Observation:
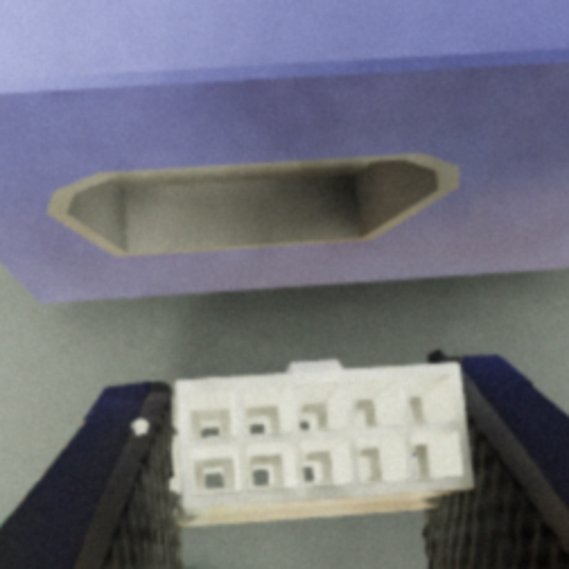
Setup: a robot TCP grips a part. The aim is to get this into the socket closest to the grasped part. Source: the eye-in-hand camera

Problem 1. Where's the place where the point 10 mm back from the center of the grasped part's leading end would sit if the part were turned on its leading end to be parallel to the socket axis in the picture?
(310, 494)
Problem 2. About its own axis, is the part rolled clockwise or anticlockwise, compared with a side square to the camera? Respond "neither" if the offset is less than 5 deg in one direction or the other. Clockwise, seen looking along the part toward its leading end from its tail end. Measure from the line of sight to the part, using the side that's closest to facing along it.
clockwise
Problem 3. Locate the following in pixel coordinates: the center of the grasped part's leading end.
(301, 382)
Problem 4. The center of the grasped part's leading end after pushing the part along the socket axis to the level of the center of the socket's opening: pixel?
(286, 209)
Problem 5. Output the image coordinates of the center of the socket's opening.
(251, 212)
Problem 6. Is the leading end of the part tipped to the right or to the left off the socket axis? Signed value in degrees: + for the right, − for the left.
0
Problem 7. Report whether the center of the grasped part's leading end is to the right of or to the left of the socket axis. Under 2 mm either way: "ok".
right
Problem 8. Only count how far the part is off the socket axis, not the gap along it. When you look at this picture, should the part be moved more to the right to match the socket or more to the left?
left
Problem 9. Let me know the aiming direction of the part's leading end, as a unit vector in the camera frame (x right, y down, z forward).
[-0.07, -0.98, 0.21]
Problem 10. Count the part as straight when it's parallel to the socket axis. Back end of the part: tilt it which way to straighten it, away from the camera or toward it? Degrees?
Away from the camera, 5°
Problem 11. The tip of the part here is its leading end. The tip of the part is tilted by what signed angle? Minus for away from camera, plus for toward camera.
-5°
